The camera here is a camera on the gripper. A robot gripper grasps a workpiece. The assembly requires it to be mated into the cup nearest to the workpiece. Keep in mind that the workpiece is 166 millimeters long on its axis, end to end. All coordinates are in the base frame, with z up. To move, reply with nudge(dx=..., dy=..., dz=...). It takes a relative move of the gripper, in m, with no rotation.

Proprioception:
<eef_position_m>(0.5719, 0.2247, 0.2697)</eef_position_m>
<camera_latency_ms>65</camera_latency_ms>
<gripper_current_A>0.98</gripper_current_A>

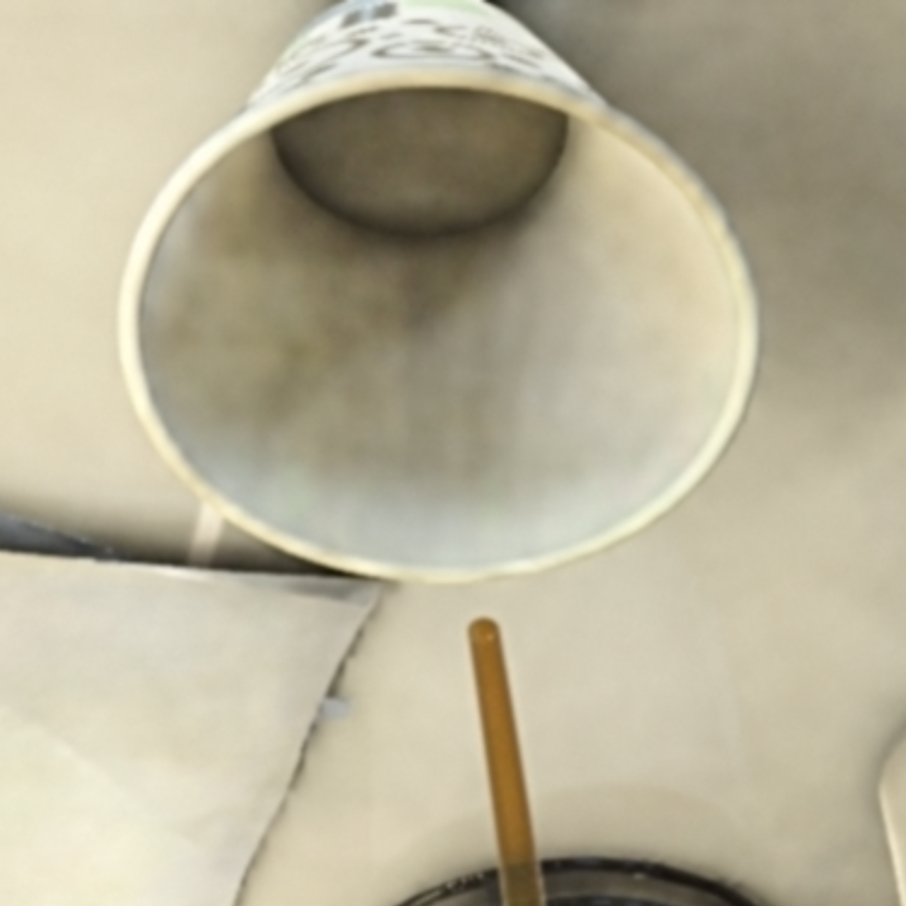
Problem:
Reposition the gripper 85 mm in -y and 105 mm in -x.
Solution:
nudge(dx=-0.1050, dy=-0.0850, dz=0.0000)
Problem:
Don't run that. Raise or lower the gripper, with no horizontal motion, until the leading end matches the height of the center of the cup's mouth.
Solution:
nudge(dx=0.0000, dy=0.0000, dz=-0.0243)
